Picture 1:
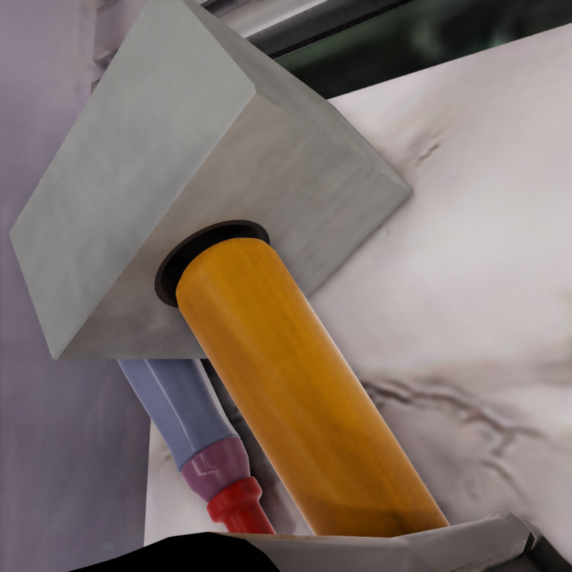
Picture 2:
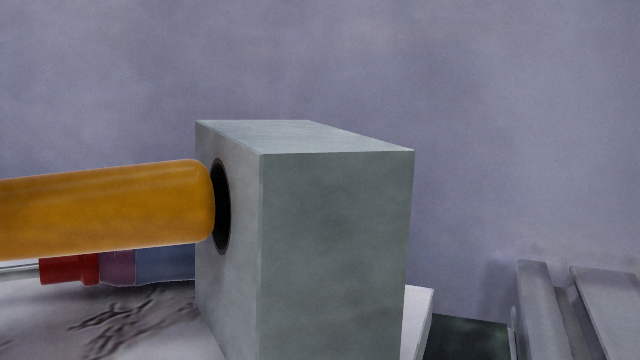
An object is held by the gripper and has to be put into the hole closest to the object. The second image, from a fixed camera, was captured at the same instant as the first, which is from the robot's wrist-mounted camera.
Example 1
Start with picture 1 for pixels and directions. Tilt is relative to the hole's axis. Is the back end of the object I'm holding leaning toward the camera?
No.
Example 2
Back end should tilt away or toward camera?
toward
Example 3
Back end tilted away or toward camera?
away
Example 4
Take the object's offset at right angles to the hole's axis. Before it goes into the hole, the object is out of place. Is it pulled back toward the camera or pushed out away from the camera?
Pulled back
